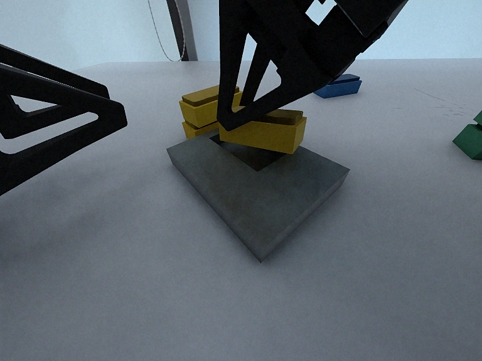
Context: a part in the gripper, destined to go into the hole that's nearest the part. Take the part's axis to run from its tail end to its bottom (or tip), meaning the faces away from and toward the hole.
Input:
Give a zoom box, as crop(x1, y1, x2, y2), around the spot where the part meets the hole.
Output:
crop(190, 40, 420, 270)
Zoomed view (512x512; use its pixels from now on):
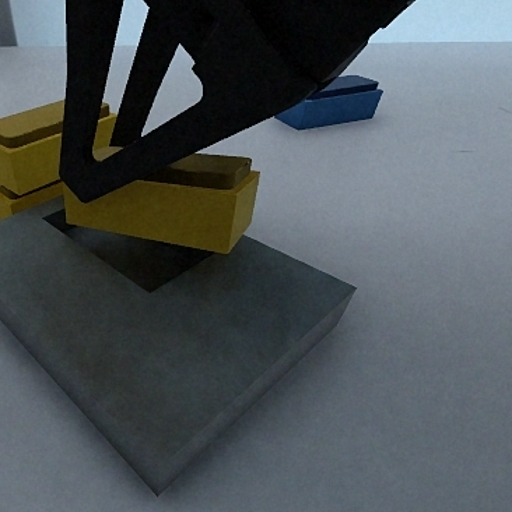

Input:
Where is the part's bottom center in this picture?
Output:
[157, 223]

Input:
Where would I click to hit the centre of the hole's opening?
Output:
[123, 232]

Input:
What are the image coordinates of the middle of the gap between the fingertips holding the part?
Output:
[97, 178]

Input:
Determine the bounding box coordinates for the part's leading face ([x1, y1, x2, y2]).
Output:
[66, 201, 251, 254]

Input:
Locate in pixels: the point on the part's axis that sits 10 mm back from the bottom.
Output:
[158, 197]

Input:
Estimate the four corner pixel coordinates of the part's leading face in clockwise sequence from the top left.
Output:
[66, 223], [107, 201], [251, 223], [227, 254]

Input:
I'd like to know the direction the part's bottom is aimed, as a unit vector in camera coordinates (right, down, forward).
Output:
[0.02, 0.84, 0.55]

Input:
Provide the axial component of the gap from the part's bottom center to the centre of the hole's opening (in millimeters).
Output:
6.6 mm

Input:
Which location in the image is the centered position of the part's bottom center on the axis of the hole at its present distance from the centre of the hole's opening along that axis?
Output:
[123, 218]

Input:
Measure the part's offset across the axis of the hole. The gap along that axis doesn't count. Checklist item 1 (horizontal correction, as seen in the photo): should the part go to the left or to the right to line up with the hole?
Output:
Left

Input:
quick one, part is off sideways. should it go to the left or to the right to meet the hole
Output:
to the left

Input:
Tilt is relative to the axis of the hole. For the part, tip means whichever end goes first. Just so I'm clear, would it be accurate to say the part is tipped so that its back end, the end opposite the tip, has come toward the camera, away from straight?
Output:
No

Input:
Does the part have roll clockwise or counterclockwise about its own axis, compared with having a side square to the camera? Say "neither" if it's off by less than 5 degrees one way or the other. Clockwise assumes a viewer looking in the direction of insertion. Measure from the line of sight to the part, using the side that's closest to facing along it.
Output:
clockwise

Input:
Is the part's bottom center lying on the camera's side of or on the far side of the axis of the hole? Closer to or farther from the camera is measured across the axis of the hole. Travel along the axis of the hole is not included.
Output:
camera's side

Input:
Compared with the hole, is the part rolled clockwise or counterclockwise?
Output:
counterclockwise
